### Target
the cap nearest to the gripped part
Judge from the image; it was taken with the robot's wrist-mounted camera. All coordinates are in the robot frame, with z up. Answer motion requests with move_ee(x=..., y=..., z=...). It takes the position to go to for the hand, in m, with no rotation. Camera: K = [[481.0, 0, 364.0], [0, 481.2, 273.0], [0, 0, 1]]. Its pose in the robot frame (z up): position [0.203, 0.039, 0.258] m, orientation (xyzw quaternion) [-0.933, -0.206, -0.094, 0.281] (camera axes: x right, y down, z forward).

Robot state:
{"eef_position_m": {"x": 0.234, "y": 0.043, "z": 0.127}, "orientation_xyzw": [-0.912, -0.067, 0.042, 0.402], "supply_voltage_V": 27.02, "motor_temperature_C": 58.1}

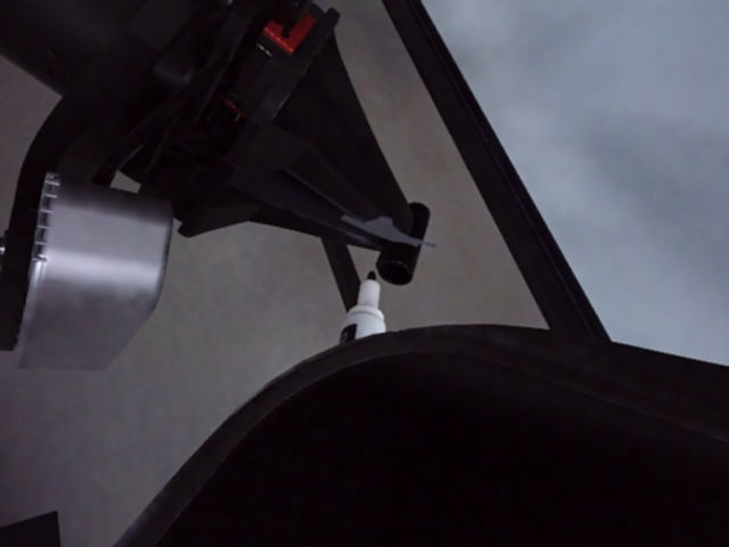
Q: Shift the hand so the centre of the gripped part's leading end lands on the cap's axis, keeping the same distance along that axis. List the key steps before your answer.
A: Now at {"x": 0.234, "y": 0.043, "z": 0.127}
Move by {"x": 0.008, "y": 0.000, "z": 0.002}
x: 0.234 + 0.008 = 0.242
y: 0.043 + 0.000 = 0.043
z: 0.127 + 0.002 = 0.129
Answer: move_ee(x=0.242, y=0.043, z=0.129)
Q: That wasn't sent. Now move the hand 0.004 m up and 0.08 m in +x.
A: move_ee(x=0.314, y=0.043, z=0.131)
